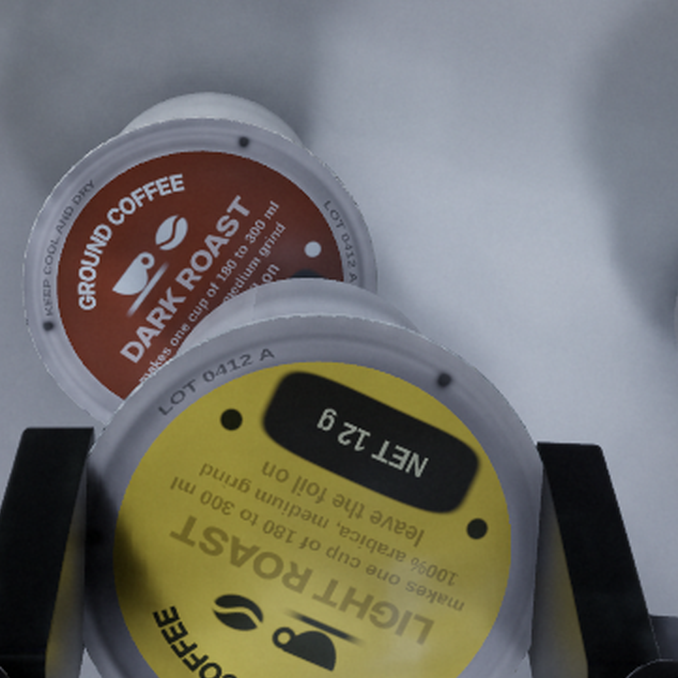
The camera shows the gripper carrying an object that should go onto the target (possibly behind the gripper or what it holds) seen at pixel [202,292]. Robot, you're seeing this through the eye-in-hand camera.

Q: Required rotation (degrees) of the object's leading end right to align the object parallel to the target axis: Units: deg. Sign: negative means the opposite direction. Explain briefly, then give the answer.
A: Leading end at [304, 416]
30 mm back along its center line: [310, 501]
If it were straight, that would be at [313, 527]
The difference has a component of 2.4 px left
At about 8.99 px/mm, that's 2.4 / 8.99 = 0.3 mm
Its back end leans asin(0.3 / 30) = 1° that way, so its leading end points right
=> -1
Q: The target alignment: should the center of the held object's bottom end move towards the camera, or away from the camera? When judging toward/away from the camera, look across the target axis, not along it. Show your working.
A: Leading end at [304, 416], target at [202, 292]
Gap along the axis ≈ 28.4 mm
Pushed straight on, it lands at [298, 335]
Its miss has a component of 44.5 px away from the camera
Scale that way ≈ 6.56 px/mm
Offset = 44.5 / 6.56 = 6.8 mm
=> Towards
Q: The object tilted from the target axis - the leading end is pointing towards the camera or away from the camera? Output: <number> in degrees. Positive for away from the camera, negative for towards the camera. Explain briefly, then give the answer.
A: Leading end at [304, 416]
30 mm back along its center line: [310, 501]
If it were straight, that would be at [313, 527]
The difference has a component of 25.2 px towards the camera
At about 8.21 px/mm, that's 25.2 / 8.21 = 3.1 mm
Its back end leans asin(3.1 / 30) = 6° that way, so its leading end points away from the camera
=> 6
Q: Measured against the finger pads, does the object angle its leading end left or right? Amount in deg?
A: 1° left
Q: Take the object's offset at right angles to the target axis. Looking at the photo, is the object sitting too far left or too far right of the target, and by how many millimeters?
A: Too far right, 13.7 mm
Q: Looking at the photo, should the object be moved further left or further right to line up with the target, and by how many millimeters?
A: Further left, 13.7 mm
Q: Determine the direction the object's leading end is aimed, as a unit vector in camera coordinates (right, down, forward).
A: [-0.10, -0.13, 0.99]
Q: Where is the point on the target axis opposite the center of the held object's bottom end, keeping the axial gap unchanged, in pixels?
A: [196, 369]
